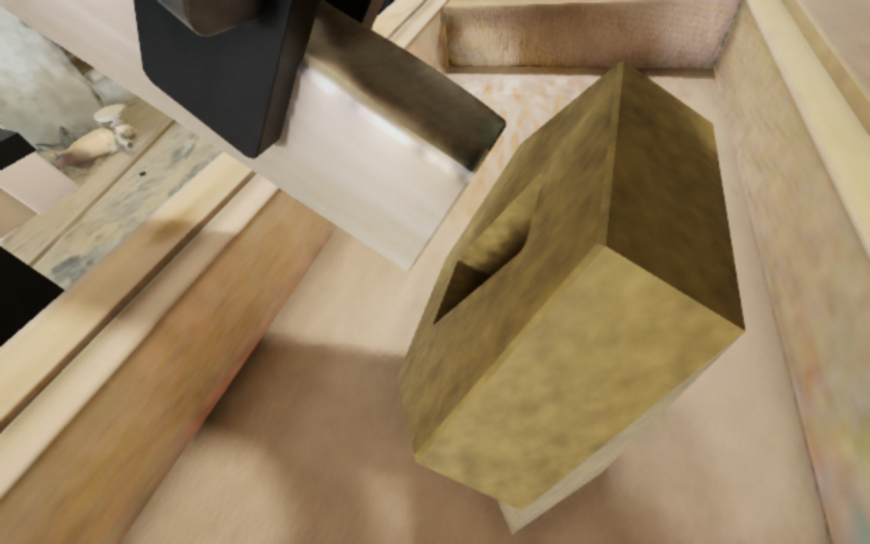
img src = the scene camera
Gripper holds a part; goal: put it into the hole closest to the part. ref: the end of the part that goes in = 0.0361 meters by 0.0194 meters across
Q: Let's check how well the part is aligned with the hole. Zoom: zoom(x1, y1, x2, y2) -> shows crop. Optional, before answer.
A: zoom(170, 24, 690, 544)
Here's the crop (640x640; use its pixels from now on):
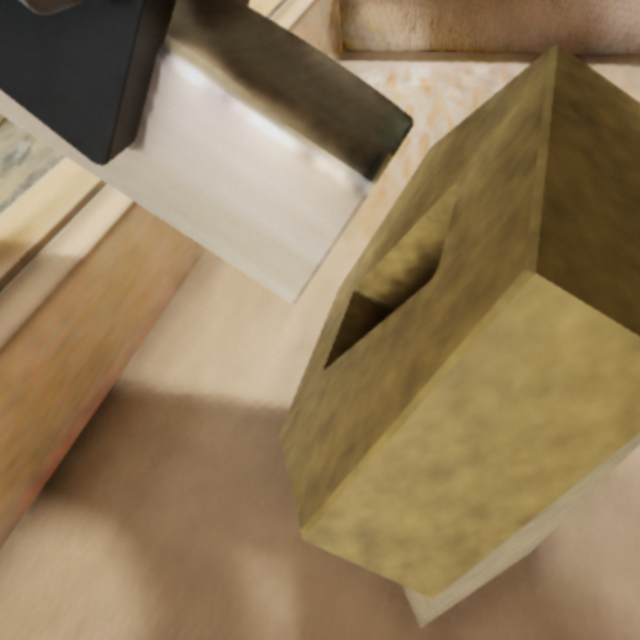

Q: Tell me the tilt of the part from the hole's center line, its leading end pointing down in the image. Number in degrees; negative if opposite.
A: 4

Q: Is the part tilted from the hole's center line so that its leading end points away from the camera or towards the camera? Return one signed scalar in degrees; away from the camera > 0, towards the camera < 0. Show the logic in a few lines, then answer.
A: Leading end at x=349, y=221
30 mm back along its center line: x=198, y=119
If it were straight, that would be at x=187, y=126
The difference has a component of 5.3 px away from the camera
At about 1.8 px/mm, that's 5.3 / 1.8 = 2.9 mm
Its tail end leans asin(2.9 / 30) = 6° that way, so its leading end points towards the camera
So: -6

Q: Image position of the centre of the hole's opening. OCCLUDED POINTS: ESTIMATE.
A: x=384, y=284

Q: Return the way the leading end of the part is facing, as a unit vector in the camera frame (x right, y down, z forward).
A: [0.84, 0.55, 0.07]

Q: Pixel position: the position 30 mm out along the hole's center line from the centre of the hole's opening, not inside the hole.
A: x=227, y=195

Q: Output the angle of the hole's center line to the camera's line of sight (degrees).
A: 76

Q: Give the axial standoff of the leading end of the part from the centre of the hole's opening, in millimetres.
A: 10.5

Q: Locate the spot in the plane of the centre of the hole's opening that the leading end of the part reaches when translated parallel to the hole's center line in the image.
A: x=402, y=251
